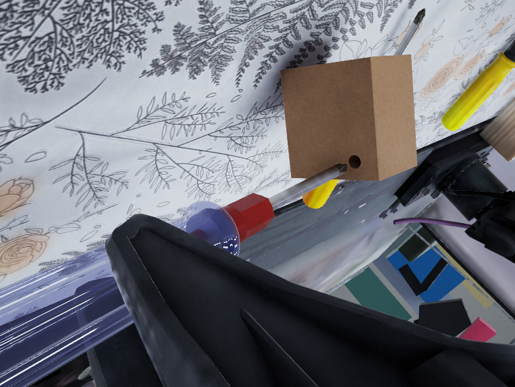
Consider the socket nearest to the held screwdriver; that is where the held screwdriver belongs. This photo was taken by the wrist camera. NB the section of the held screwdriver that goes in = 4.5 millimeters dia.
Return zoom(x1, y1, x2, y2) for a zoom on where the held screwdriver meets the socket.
zoom(280, 120, 380, 220)
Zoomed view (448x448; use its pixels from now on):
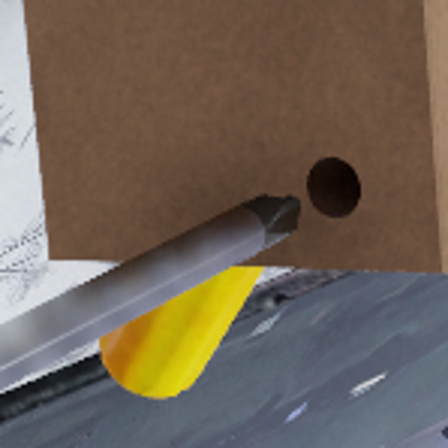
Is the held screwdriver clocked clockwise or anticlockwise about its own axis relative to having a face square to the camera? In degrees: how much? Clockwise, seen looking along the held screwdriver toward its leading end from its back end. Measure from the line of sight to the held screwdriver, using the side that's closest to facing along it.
24° clockwise
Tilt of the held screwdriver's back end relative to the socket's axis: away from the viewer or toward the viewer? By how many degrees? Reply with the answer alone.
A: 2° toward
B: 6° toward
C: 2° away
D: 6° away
A
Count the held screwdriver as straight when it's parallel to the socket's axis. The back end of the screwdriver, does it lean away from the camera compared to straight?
No
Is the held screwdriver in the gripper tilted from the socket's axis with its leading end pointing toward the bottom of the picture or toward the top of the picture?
up
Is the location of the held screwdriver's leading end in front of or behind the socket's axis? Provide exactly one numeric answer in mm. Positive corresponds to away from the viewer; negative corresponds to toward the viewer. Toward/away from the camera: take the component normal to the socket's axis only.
1.8
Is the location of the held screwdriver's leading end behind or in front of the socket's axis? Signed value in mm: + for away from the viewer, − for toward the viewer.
1.8
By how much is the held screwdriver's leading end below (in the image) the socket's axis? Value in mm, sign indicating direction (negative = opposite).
0.3
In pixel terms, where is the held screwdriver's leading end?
[296, 203]
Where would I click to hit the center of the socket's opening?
[333, 187]
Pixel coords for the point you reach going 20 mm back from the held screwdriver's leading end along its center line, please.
[183, 262]
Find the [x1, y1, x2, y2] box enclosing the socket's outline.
[306, 156, 360, 218]
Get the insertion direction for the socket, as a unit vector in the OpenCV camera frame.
[0.66, -0.22, 0.72]
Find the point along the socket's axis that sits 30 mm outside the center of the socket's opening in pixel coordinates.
[141, 252]
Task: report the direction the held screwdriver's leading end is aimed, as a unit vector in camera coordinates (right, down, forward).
[0.61, -0.29, 0.74]
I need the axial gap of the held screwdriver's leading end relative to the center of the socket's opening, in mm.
3.8
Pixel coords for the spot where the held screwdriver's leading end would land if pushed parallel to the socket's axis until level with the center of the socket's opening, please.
[318, 196]
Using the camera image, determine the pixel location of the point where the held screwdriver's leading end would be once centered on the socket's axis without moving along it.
[311, 195]
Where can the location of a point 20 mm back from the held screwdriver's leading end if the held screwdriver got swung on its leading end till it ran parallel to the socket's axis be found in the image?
[169, 246]
